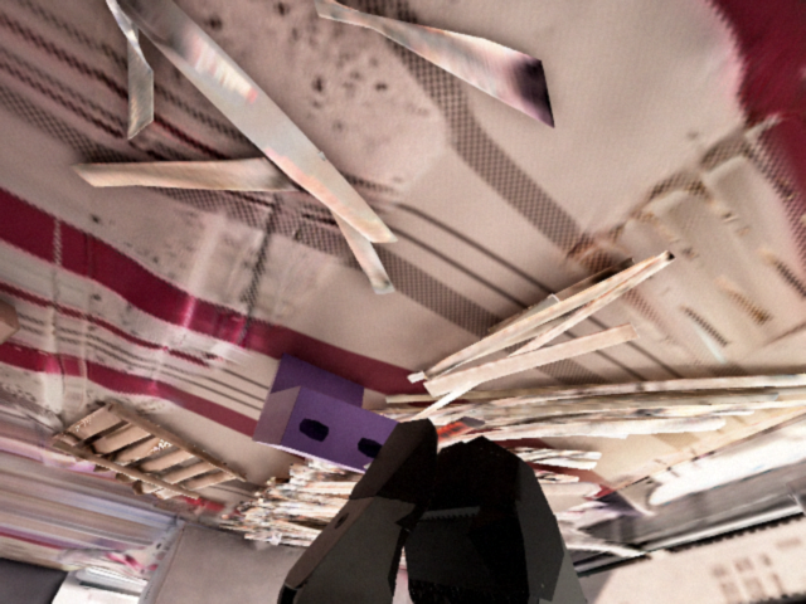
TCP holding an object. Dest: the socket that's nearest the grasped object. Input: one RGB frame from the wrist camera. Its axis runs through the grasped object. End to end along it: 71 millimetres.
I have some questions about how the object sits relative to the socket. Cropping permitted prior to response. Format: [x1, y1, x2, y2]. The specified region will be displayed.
[290, 400, 420, 530]
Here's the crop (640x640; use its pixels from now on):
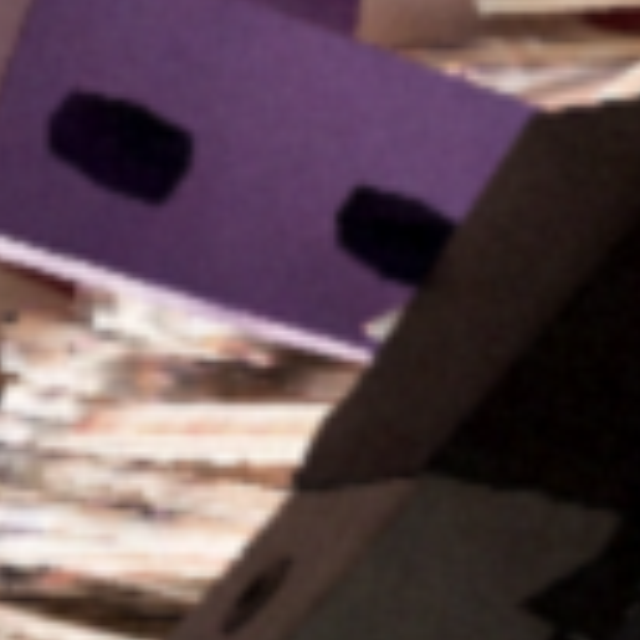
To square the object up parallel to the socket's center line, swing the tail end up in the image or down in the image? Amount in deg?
Hard to tell from this view: somewhere between 5.0 degrees down and 45.0 degrees down. I'd look again from closer, or from another side.
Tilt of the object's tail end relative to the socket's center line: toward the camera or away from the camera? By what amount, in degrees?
Can't tell exactly from this view: probably between 12.0 degrees toward and 28.0 degrees away. A closer look or another angle would help.
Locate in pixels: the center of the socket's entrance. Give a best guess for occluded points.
(400, 238)
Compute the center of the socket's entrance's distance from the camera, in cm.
17.5 cm
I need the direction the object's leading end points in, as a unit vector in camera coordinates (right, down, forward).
[-0.42, 0.48, 0.77]
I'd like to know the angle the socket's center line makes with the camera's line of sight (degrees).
25.0 degrees
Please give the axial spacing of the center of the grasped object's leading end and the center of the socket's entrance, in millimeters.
1 mm
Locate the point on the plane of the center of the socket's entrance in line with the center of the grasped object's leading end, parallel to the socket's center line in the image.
(399, 339)
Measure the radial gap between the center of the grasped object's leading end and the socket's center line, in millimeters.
7 mm
